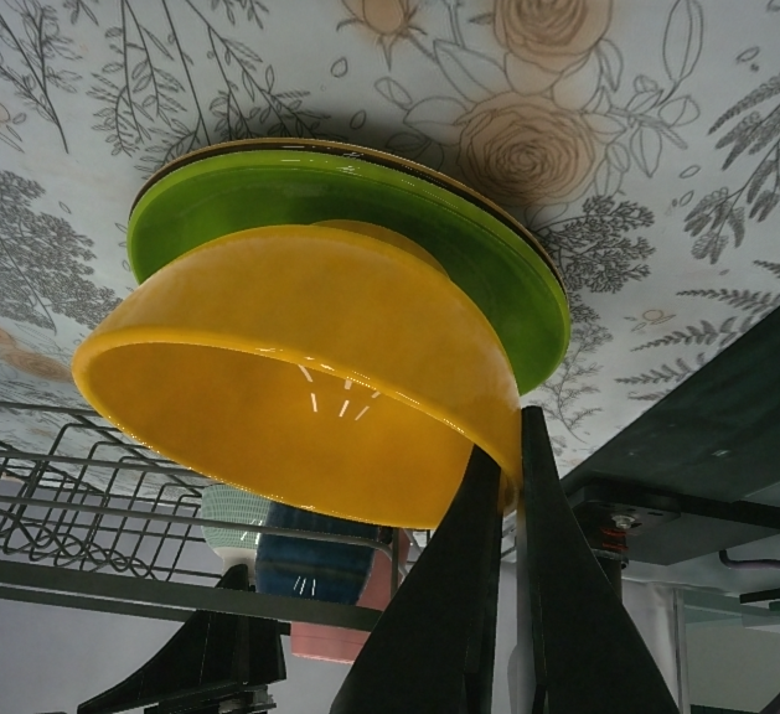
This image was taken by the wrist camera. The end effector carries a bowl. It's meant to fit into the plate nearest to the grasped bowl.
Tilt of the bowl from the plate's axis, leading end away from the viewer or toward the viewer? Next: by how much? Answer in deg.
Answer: away, 1°

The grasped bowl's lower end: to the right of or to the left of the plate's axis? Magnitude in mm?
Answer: right, 2.1 mm

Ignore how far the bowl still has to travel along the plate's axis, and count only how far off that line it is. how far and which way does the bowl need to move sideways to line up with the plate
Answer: 2.1 mm left

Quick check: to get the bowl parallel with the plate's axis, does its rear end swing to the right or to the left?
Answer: right

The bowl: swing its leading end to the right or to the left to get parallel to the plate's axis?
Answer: left

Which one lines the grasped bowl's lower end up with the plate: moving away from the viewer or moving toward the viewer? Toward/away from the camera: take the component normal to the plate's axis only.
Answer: away

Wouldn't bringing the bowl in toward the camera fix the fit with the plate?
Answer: No

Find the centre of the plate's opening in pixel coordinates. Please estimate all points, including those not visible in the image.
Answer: (354, 324)

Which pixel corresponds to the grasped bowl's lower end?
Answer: (372, 280)

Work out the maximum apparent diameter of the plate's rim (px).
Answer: 426 px

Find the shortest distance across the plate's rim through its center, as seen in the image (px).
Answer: 217 px

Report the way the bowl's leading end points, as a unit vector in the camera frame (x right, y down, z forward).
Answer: [0.19, -0.84, 0.51]

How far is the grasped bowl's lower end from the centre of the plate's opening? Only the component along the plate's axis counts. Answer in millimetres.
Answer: 2.2 mm

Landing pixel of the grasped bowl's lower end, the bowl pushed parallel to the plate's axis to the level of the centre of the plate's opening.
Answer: (373, 274)

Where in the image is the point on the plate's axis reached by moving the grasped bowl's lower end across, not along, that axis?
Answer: (352, 330)

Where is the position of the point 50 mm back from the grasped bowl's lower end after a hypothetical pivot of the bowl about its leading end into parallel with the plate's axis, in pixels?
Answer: (334, 431)
